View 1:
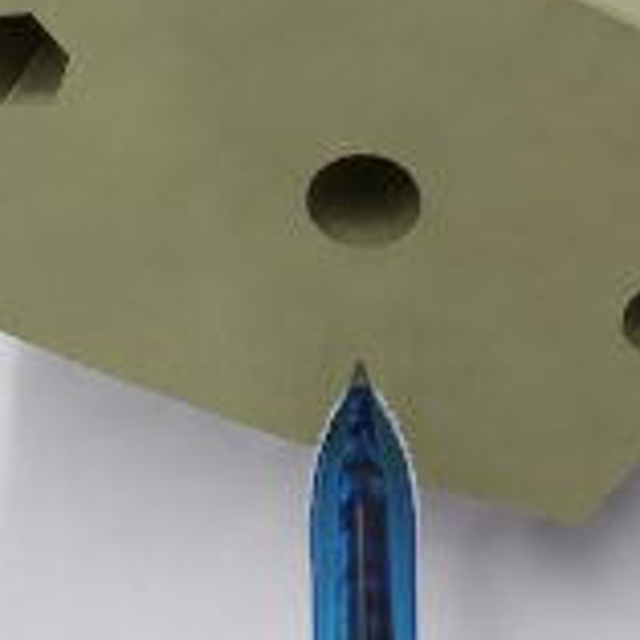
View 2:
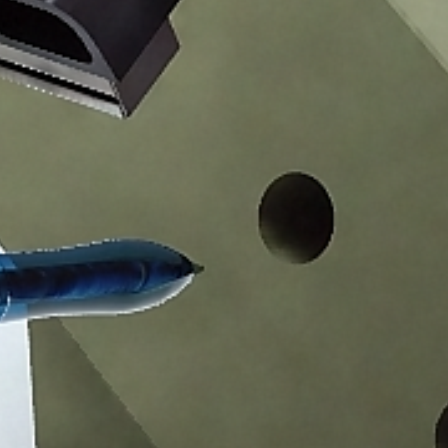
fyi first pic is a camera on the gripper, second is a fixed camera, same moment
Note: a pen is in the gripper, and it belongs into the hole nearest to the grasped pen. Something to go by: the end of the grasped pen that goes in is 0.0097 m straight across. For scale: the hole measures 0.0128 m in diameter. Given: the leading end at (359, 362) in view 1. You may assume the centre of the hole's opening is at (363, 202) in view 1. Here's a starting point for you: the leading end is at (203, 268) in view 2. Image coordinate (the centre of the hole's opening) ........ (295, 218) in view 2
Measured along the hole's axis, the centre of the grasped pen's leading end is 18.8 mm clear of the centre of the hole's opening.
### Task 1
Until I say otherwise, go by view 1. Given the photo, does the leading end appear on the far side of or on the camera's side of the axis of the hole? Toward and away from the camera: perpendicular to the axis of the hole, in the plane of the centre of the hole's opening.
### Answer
far side

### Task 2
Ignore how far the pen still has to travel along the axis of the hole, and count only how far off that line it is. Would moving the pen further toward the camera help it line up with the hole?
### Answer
Yes

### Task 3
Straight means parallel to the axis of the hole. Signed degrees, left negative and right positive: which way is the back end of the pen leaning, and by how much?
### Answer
+3°

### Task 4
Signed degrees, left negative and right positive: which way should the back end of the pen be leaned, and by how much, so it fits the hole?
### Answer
-3°

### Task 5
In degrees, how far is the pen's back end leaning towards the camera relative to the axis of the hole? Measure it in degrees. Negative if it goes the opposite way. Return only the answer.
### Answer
0
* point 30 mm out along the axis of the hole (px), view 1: (351, 391)
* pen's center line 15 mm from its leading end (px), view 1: (362, 473)
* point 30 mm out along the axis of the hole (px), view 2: (166, 221)
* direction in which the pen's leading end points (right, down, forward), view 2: [0.58, -0.02, 0.81]
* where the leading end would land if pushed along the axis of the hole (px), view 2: (283, 265)
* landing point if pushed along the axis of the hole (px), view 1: (366, 251)

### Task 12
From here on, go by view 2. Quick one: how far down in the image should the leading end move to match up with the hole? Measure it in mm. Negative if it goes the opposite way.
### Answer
-6.4

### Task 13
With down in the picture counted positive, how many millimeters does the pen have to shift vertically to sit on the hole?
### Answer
-6.4 mm

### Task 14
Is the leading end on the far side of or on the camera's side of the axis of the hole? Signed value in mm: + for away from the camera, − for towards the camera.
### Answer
+2.4
